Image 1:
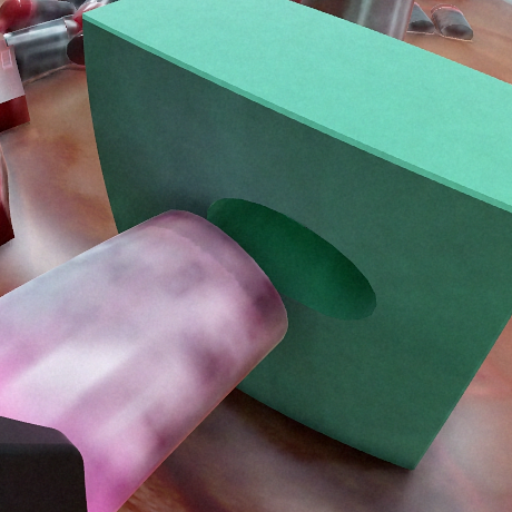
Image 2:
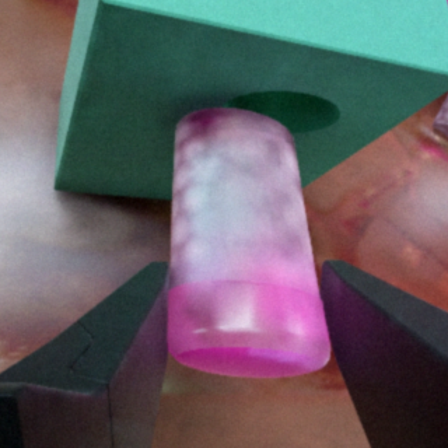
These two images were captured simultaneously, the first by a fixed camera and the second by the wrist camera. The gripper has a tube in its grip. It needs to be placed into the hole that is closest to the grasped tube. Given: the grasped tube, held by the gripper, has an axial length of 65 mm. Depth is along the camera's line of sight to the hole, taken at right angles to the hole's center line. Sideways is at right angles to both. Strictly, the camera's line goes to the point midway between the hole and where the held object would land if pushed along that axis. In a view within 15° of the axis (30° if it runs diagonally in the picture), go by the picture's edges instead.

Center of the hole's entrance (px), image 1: (283, 258)
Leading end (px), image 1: (218, 268)
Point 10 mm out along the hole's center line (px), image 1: (253, 297)
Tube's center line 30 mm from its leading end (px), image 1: (94, 356)
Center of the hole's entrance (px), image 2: (283, 112)
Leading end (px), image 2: (237, 132)
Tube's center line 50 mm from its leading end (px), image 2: (248, 300)
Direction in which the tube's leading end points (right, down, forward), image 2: [0.01, -0.82, 0.57]
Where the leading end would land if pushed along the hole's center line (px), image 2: (236, 117)
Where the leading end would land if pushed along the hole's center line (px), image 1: (233, 252)
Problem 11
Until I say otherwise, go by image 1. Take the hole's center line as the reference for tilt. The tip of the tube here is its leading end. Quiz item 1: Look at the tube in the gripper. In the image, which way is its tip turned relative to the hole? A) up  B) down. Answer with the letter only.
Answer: B
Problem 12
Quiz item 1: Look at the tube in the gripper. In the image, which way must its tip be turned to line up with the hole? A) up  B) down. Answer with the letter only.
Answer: A
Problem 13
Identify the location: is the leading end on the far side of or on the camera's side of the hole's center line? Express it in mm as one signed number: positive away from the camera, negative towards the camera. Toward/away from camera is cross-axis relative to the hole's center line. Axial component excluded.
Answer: 11.0
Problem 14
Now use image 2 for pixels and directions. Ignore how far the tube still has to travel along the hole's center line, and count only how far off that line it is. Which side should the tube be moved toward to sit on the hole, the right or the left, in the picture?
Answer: right
